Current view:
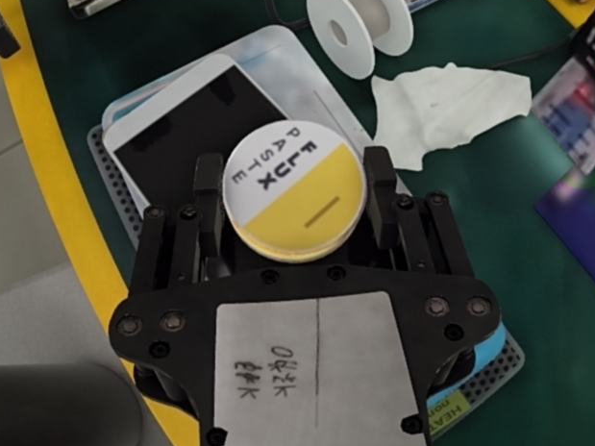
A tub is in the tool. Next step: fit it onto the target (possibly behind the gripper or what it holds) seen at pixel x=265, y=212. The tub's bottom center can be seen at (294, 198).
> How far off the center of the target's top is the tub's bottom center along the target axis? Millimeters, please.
Unclear from nearly end-on: roughly 0 to 12 mm. A side view would help.
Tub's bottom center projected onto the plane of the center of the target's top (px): (293, 200)
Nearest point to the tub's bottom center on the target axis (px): (265, 209)

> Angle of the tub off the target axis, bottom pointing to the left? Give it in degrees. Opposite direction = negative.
-1

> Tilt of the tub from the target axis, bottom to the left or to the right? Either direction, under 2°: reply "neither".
neither

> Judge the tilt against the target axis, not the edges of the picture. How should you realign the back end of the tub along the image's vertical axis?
Tilt it down
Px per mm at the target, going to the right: 2.7

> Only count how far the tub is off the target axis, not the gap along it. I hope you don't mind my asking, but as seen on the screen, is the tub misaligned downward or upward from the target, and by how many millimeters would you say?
Upward, 4.5 mm

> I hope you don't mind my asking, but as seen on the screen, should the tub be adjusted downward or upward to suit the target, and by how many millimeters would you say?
Downward, 4.5 mm
